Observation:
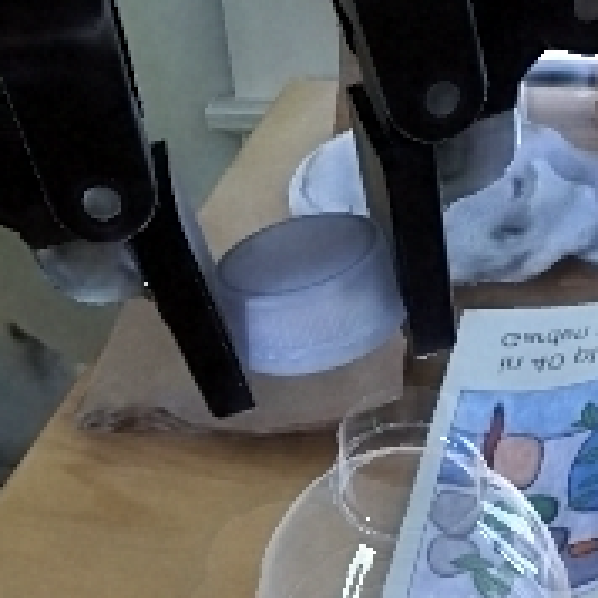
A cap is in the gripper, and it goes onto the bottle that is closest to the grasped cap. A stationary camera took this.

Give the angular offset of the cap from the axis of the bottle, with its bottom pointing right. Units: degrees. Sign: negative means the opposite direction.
+10
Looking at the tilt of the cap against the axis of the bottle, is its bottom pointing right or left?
right
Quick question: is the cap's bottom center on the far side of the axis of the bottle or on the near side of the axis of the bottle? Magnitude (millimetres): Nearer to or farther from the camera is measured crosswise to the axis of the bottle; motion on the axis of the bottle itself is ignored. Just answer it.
far side, 4.8 mm
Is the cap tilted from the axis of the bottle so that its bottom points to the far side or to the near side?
near side
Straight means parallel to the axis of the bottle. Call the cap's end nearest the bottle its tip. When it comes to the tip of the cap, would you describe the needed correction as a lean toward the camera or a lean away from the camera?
Away
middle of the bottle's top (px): (410,474)
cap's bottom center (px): (318,320)
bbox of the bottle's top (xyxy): [330, 419, 490, 537]
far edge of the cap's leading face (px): (320,276)
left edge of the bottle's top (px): (329,478)
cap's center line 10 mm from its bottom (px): (301,263)
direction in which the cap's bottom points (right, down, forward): [0.23, 0.79, 0.56]
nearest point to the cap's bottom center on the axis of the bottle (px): (408,335)
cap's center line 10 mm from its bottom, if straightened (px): (312,265)
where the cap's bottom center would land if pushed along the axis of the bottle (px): (331,458)
